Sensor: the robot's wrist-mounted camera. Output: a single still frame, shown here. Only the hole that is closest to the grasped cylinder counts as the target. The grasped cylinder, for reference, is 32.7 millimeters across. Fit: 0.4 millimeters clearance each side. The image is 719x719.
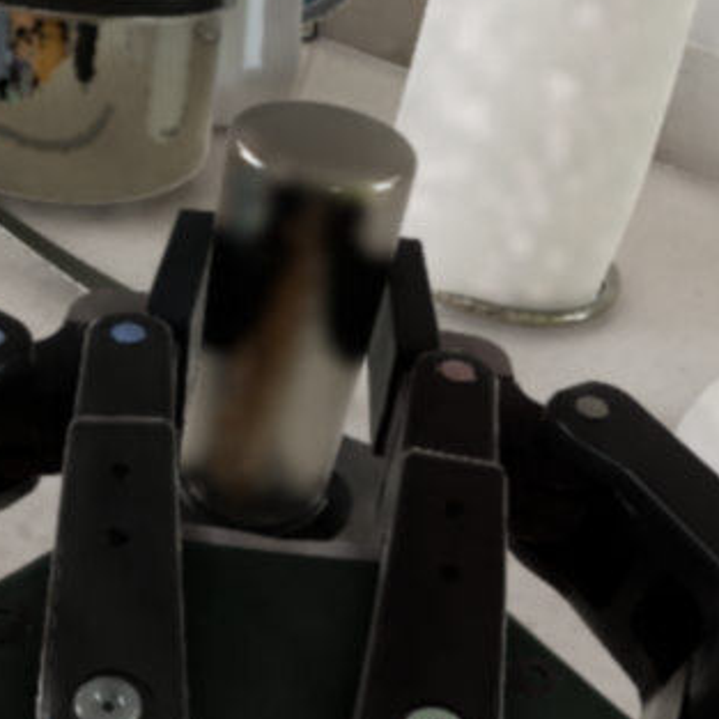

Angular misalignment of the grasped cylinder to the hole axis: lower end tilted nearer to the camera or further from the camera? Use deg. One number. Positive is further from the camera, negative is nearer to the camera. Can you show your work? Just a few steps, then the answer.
If it were straight, the grasped cylinder would be seen about 47° from end-on
It's seen about 42° from end-on
Its upper end leans 47 - 42 = 5° nearer to the camera, so its lower end points further from the camera
Answer: +5
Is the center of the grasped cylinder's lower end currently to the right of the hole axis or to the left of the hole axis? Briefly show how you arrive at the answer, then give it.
Lower end at (251, 478), hole at (276, 494)
Gap along the axis ≈ 3.5 mm
Pushed straight in, it lands at (249, 489)
Its miss has a component of 26.9 px to the left
Scale that way ≈ 4.66 px/mm
Offset = 26.9 / 4.66 = 5.8 mm
Answer: left
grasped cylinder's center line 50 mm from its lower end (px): (292, 294)
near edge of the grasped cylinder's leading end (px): (238, 535)
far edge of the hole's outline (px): (285, 445)
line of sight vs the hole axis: 46°
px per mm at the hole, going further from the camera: 3.1
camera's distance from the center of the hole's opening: 18.5 cm
